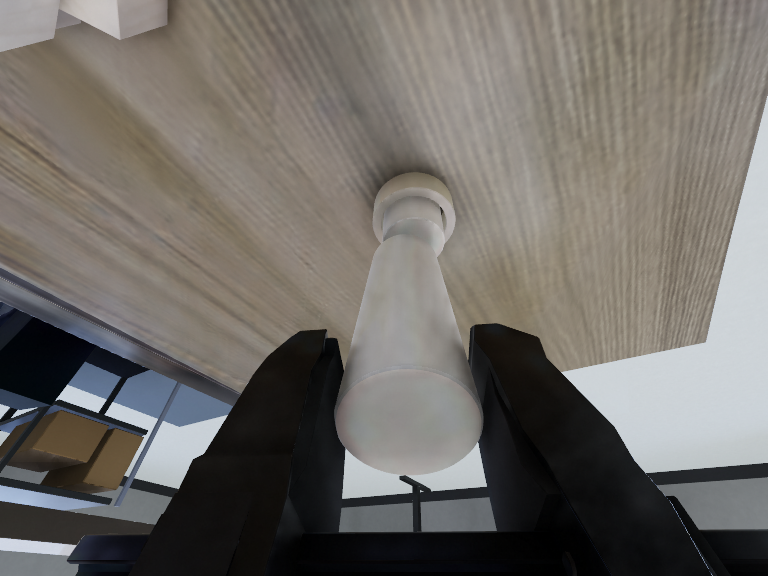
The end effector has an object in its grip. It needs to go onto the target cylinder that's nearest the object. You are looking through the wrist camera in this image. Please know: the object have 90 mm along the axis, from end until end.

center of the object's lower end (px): (404, 265)
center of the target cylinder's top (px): (413, 244)
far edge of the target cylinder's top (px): (413, 267)
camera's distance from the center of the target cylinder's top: 15.0 cm
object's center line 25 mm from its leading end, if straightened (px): (405, 308)
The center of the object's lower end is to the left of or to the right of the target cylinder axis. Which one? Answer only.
left
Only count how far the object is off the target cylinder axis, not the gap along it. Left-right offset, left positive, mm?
4.3 mm
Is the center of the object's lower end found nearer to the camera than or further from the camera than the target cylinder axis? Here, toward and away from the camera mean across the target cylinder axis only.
further
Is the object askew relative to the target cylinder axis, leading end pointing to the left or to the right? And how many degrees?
1° left
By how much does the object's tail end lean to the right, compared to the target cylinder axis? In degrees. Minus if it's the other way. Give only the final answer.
+1
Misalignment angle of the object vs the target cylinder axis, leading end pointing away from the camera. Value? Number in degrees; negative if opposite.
+22
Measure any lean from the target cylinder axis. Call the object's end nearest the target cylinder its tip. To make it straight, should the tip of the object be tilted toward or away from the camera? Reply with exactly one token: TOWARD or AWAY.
TOWARD
